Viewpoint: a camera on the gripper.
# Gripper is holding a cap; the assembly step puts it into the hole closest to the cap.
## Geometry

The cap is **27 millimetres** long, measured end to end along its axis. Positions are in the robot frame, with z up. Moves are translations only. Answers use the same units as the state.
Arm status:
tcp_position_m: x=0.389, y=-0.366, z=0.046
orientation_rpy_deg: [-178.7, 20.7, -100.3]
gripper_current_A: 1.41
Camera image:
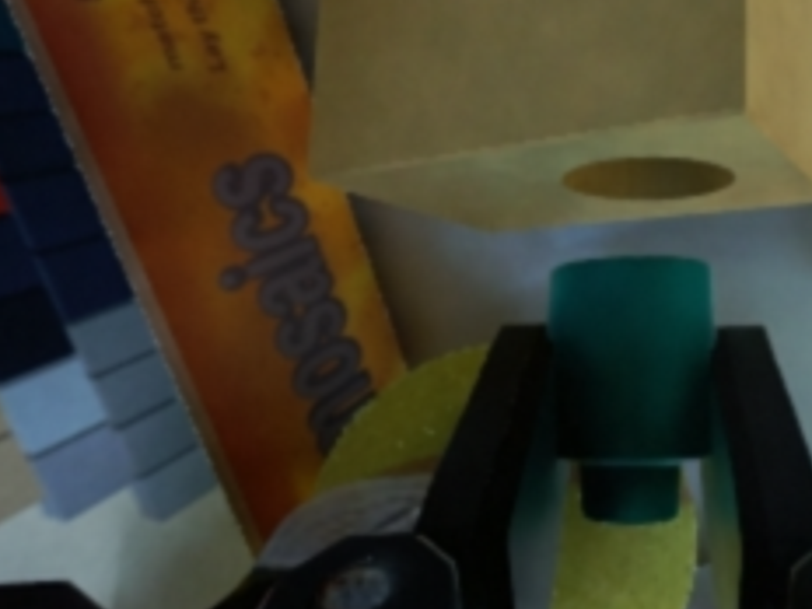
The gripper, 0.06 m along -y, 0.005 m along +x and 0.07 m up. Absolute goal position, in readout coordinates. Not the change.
x=0.394, y=-0.426, z=0.116
